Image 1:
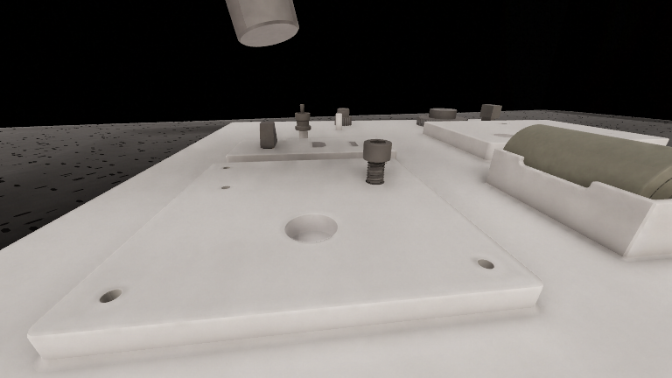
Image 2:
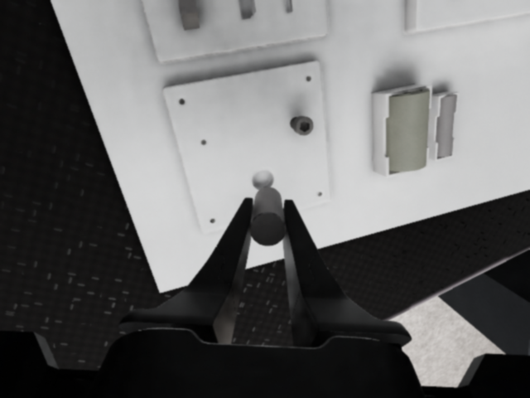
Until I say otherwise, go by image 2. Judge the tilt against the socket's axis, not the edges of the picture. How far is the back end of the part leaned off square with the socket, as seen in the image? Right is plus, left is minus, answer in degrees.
-14°

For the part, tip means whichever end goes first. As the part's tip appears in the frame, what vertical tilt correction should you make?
Tip tilted up

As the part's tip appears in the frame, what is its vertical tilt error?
Tip tilted down

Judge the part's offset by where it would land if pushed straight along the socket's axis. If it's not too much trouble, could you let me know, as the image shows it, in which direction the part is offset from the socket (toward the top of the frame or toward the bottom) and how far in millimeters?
Toward the top of the frame, 4.6 mm

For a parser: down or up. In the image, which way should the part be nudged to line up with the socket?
down

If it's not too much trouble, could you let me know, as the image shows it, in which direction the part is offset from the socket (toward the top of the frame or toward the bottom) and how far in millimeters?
Toward the top of the frame, 4.6 mm

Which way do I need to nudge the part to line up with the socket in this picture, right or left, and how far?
Right, 9.7 mm
